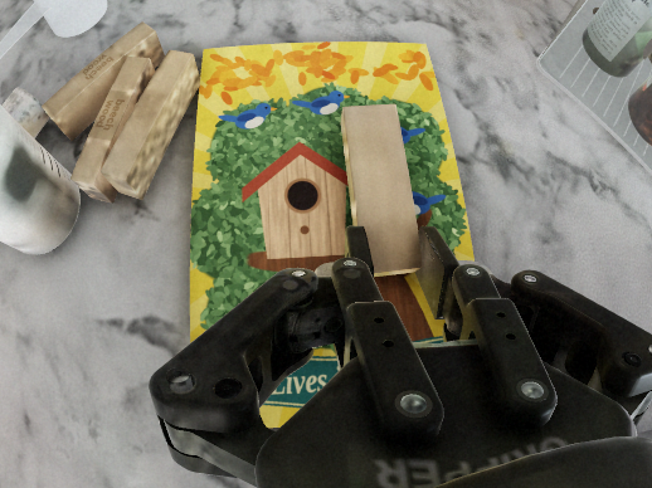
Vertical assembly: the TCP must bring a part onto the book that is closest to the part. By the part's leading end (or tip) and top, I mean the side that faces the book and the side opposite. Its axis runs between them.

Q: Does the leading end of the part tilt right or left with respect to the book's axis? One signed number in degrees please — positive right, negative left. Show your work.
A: Leading end at (376, 193)
10 mm back along its center line: (379, 185)
If it were straight, that would be at (380, 184)
The difference has a component of 0.0 px left
At about 2.33 px/mm, that's 0.0 / 2.33 = 0.0 mm
Its top leans asin(0.0 / 10) = 0° that way
Answer: 0
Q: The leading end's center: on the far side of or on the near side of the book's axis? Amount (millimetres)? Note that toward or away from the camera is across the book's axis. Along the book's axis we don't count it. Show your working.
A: Leading end at (376, 193), book at (331, 201)
Gap along the axis ≈ 5.2 mm
Pushed straight on, it lands at (374, 197)
Its miss has a component of 17.1 px to the far side
Scale that way ≈ 2.01 px/mm
Offset = 17.1 / 2.01 = 8.5 mm
Answer: far side, 8.5 mm
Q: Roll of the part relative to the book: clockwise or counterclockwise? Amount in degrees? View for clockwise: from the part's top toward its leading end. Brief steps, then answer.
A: Across its leading end, its midline runs from (349, 195) to (402, 191)
Matched to the book, that would run from (349, 195) to (402, 192)
So it's rolled about 1° counterclockwise
Answer: counterclockwise, 1°
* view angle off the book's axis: 22°
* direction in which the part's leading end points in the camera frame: [-0.02, 0.28, 0.96]
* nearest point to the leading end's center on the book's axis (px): (332, 197)
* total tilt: 4°
